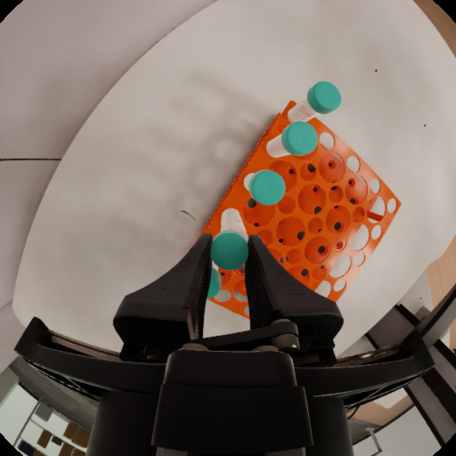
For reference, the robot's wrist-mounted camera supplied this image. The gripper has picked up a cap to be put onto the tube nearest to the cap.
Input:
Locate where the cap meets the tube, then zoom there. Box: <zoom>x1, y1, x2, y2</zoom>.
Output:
<zoom>180, 200, 280, 300</zoom>
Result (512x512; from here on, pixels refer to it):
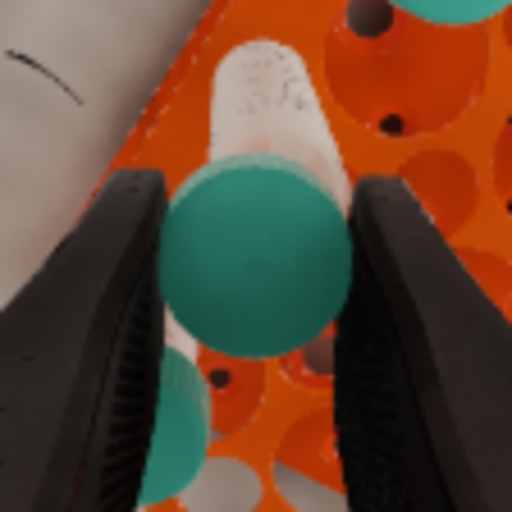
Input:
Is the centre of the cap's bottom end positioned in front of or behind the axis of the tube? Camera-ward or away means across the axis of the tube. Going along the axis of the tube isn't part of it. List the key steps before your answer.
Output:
Leading end at (253, 247), tube at (278, 200)
Gap along the axis ≈ 7.6 mm
Pushed straight on, it lands at (251, 224)
Its miss has a component of 21.4 px away from the viewer
Scale that way ≈ 8.08 px/mm
Offset = 21.4 / 8.08 = 2.6 mm
Answer: behind
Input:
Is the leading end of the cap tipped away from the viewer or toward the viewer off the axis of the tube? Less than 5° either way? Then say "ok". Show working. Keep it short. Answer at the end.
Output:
Leading end at (253, 247)
10 mm back along its center line: (254, 265)
If it were straight, that would be at (256, 282)
The difference has a component of 16.3 px toward the viewer
At about 9.07 px/mm, that's 16.3 / 9.07 = 1.8 mm
Its back end leans asin(1.8 / 10) = 10° that way, so its leading end points away from the viewer
Answer: away
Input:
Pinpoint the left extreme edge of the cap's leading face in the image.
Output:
(158, 258)
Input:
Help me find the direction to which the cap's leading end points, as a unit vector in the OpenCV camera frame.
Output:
[0.00, -0.08, 1.00]
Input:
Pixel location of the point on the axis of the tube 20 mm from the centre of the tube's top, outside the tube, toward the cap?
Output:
(288, 262)
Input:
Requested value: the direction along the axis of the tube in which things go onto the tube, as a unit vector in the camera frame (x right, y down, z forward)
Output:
[-0.02, -0.26, 0.97]
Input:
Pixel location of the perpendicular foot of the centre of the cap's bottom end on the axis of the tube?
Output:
(282, 221)
